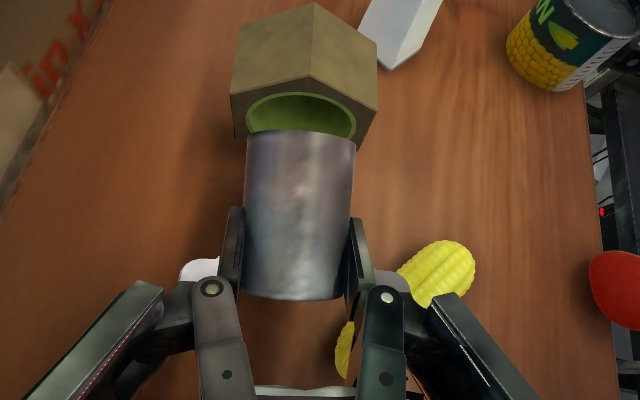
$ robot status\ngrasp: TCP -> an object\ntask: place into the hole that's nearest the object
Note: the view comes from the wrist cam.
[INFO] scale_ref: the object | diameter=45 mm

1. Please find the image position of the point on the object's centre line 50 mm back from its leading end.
(292, 263)
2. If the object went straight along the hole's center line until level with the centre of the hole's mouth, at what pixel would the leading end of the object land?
(304, 111)
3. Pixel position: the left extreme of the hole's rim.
(250, 122)
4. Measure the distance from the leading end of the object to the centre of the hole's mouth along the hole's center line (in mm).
15.4 mm
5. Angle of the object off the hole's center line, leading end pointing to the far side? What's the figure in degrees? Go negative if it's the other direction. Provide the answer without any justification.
-18.5
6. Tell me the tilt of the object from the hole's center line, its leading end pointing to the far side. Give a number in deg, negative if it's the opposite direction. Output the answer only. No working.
-18.5
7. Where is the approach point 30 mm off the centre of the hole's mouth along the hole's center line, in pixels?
(297, 186)
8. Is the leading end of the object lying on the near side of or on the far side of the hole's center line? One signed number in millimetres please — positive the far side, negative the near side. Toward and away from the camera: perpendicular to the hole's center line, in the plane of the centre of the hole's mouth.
-12.1
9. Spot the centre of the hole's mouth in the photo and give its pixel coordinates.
(301, 126)
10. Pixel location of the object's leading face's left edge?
(248, 137)
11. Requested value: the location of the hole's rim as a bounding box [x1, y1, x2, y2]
[250, 95, 351, 151]
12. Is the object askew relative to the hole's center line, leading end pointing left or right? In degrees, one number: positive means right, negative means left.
+0.9
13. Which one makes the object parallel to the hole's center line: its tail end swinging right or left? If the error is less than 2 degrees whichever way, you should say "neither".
neither
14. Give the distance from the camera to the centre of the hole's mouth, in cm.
18.4 cm
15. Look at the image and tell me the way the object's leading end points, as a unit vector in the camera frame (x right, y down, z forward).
[0.08, -1.00, 0.06]
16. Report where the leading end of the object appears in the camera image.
(302, 142)
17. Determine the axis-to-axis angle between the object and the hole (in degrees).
18.5 degrees
